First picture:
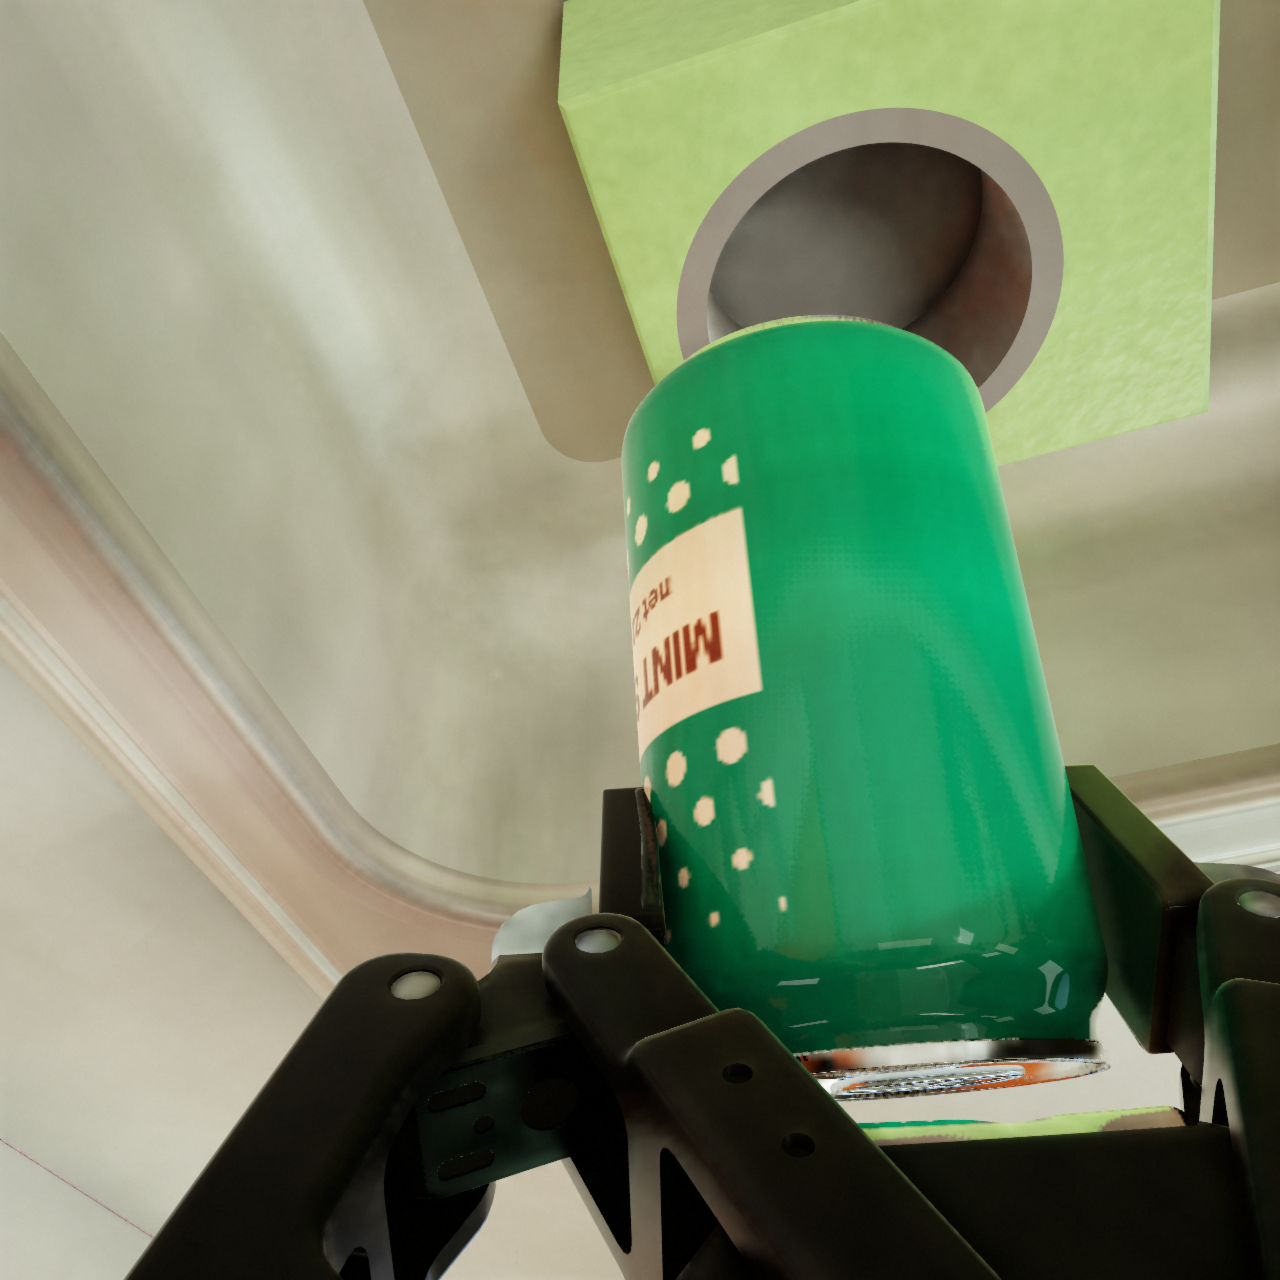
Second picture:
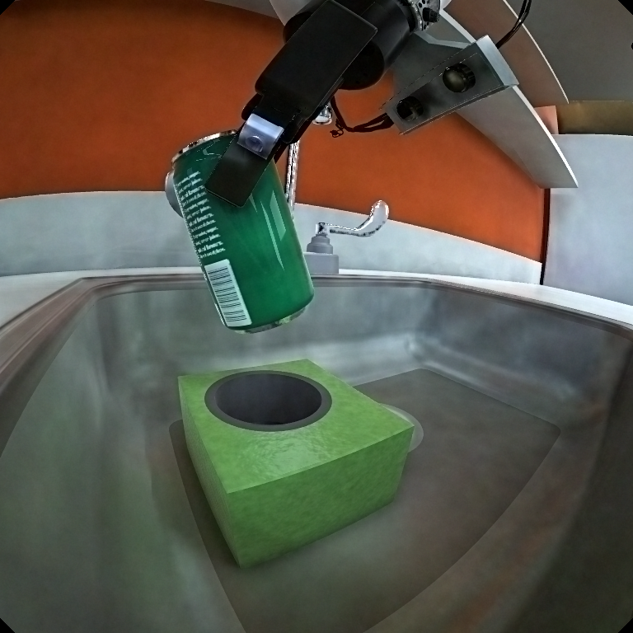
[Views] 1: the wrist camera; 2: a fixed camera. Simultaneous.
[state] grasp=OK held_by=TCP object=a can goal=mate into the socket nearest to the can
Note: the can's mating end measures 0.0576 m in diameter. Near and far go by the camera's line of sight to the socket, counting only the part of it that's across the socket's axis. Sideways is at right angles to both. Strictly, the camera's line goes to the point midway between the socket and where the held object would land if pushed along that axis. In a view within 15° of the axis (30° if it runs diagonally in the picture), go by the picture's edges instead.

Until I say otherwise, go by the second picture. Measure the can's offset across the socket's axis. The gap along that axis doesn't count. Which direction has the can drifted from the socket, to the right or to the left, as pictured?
It has drifted to the right.
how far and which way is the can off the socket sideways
0.8 mm right
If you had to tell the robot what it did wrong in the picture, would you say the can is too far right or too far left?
I'd say it's too far right.
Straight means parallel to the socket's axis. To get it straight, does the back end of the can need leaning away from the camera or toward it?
Away from the camera
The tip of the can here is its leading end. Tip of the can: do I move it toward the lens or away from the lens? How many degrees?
Toward the lens, 5°
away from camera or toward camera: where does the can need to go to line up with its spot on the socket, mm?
toward camera, 20.1 mm
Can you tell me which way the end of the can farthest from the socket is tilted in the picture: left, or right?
Left
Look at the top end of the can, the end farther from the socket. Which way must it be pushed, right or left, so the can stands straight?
Right
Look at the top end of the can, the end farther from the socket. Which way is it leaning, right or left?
Left
